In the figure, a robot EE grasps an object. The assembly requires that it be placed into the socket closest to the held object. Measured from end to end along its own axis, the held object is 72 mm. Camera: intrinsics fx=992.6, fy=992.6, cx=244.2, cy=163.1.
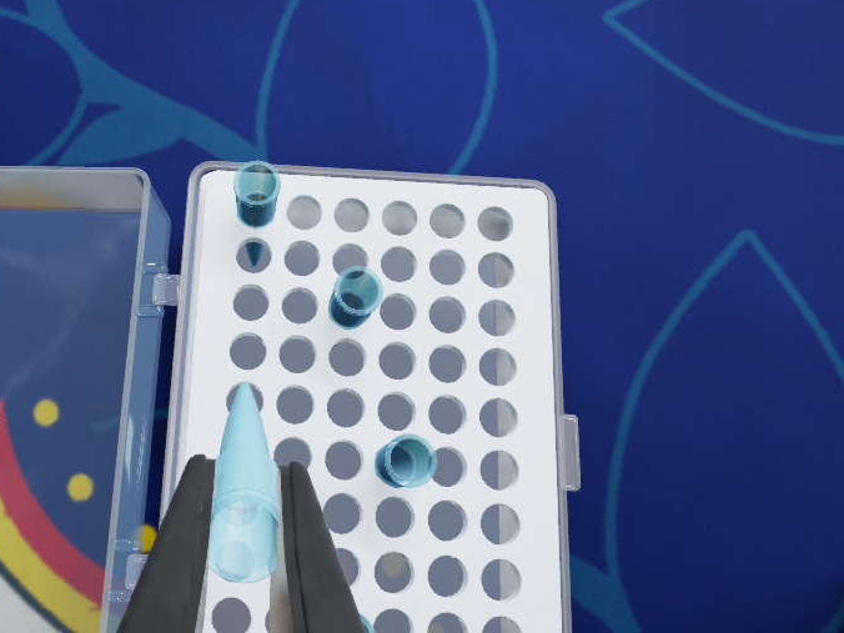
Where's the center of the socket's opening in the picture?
(244, 401)

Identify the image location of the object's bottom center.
(244, 385)

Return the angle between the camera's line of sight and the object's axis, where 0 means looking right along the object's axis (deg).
13 degrees

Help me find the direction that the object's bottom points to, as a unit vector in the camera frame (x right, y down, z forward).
[0.00, 0.00, 1.00]

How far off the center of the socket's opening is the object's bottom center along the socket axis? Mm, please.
Unclear when looking along the axis: probably 15 to 38 mm. A side view would help.

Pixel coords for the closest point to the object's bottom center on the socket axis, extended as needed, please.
(243, 385)

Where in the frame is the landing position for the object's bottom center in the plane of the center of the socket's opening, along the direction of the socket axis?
(245, 401)

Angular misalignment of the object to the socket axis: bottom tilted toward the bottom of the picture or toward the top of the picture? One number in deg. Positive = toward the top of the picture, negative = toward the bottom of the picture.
19

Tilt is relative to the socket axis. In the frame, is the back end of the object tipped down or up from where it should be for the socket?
down

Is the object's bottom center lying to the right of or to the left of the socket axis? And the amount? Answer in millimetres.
Right, 0.2 mm
